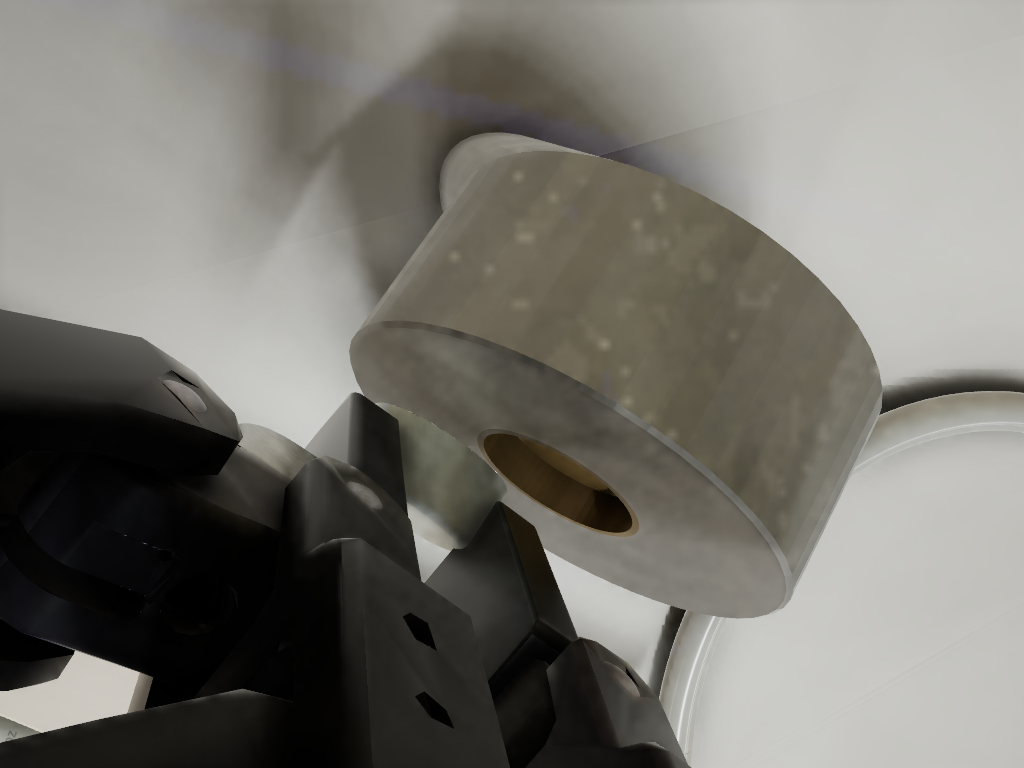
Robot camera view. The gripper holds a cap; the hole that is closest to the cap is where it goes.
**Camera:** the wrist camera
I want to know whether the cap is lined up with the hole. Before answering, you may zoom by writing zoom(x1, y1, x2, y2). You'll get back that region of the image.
zoom(210, 90, 790, 670)
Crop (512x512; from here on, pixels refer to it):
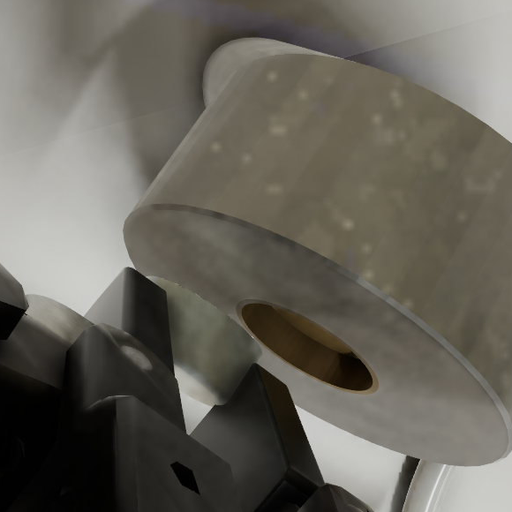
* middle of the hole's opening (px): (305, 348)
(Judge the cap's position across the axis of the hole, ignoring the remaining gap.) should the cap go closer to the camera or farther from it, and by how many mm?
farther from the camera, 7.3 mm
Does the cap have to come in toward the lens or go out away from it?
out
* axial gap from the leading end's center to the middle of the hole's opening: 7.0 mm
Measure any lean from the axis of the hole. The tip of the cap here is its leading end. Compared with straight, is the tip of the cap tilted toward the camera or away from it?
The tip is tilted 3° toward the camera.
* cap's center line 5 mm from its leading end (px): (185, 344)
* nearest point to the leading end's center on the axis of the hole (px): (284, 383)
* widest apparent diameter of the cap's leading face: 141 px
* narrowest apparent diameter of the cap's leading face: 31 px
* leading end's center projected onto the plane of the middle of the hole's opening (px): (226, 281)
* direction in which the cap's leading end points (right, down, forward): [0.53, -0.80, 0.30]
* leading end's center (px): (203, 317)
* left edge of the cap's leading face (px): (144, 279)
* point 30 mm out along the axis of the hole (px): (209, 508)
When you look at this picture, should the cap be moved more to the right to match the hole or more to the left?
right
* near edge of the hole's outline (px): (322, 329)
